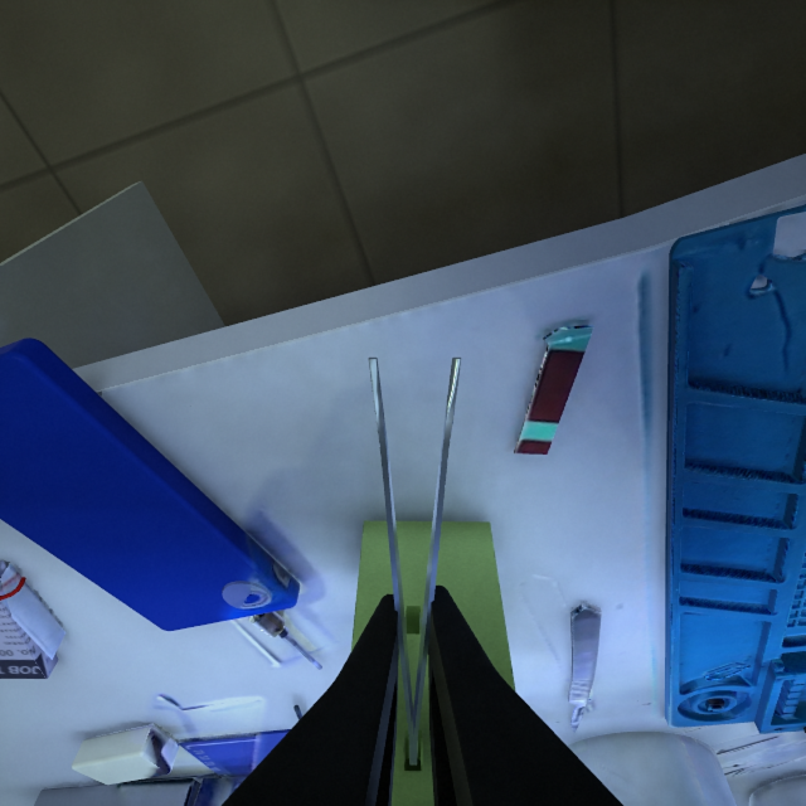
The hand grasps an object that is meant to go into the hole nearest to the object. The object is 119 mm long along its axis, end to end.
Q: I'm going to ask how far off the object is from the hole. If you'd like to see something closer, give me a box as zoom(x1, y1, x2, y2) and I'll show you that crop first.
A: zoom(340, 660, 470, 790)
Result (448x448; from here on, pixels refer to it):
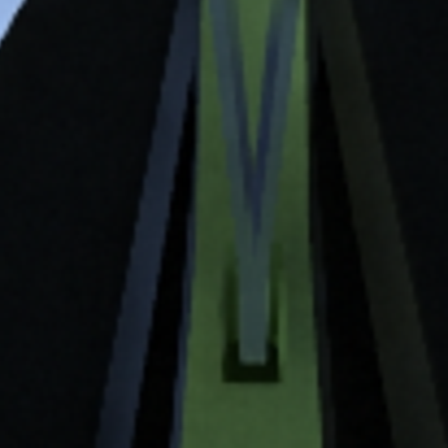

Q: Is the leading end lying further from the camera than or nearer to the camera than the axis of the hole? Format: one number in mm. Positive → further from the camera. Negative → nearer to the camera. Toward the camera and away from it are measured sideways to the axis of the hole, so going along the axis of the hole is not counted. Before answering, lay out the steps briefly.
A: Leading end at [252, 329], hole at [253, 310]
Gap along the axis ≈ 0.9 mm
Pushed straight in, it lands at [252, 333]
Its miss has a component of 23.0 px nearer to the camera
Scale that way ≈ 14.57 px/mm
Offset = 23.0 / 14.57 = 1.6 mm
Answer: -1.6

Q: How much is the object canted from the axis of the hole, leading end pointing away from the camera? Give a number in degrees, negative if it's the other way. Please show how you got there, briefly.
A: If it were straight, the object would be seen about 18° from end-on
It's seen about 23° from end-on
Its rear end leans 23 - 18 = 5° further from the camera, so its leading end points nearer to the camera
Answer: -5

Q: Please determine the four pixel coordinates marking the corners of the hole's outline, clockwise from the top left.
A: [220, 240], [286, 241], [288, 384], [218, 382]

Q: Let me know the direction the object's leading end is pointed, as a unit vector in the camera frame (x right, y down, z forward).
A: [0.01, 0.84, 0.54]

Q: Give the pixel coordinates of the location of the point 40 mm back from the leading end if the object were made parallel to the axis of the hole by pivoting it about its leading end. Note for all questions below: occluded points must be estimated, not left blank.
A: [258, 94]

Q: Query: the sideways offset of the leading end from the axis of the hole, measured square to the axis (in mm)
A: 1.6 mm
